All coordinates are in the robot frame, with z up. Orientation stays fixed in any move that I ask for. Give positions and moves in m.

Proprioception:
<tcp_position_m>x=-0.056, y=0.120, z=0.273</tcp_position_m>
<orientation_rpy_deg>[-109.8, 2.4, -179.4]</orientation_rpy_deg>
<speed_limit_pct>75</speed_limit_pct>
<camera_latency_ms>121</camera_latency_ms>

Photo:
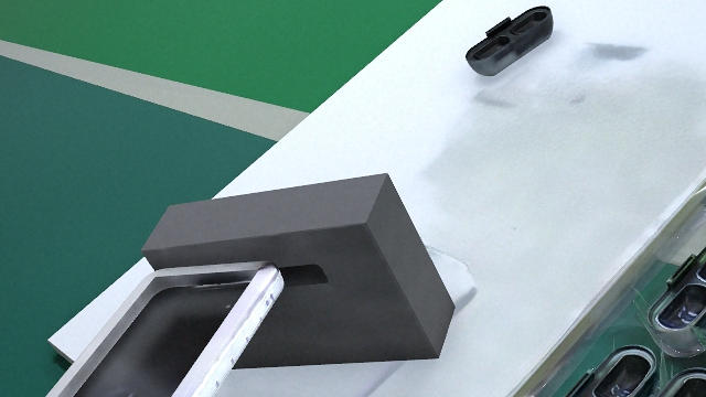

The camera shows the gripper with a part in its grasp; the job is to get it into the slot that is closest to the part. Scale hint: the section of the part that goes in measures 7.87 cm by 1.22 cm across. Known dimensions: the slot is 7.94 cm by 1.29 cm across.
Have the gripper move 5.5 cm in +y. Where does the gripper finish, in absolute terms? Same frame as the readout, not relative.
x=-0.056, y=0.175, z=0.273
